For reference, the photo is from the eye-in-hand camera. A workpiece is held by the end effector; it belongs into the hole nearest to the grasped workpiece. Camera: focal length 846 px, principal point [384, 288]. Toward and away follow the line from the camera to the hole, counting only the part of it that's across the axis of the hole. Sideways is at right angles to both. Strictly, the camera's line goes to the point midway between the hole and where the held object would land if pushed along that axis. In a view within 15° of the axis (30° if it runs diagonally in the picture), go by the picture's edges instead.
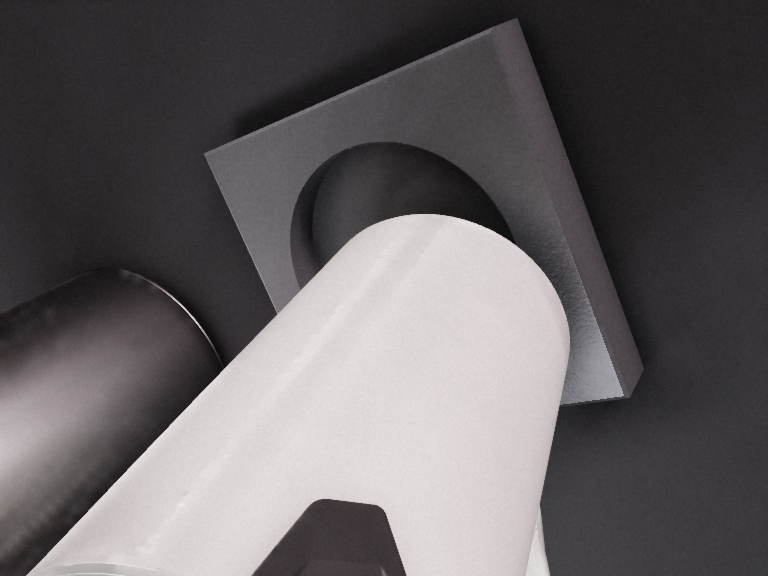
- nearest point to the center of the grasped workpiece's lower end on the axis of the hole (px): [385, 280]
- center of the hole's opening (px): [398, 269]
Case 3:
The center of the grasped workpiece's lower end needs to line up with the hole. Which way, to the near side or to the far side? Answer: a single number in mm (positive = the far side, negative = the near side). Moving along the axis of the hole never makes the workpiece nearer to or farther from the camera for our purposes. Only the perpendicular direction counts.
6
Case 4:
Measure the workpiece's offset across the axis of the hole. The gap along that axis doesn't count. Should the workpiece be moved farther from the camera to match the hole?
Yes
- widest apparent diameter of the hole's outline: 260 px
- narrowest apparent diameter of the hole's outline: 211 px
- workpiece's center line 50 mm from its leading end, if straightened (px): [355, 412]
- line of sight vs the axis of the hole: 36°
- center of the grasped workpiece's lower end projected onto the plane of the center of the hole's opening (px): [457, 309]
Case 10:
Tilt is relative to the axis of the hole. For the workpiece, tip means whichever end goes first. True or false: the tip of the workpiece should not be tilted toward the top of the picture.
True
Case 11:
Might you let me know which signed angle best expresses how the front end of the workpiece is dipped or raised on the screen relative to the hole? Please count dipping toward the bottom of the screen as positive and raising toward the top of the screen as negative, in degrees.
-11°
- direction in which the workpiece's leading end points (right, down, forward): [0.35, -0.53, 0.78]
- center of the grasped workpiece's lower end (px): [444, 322]
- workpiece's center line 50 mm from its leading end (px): [381, 441]
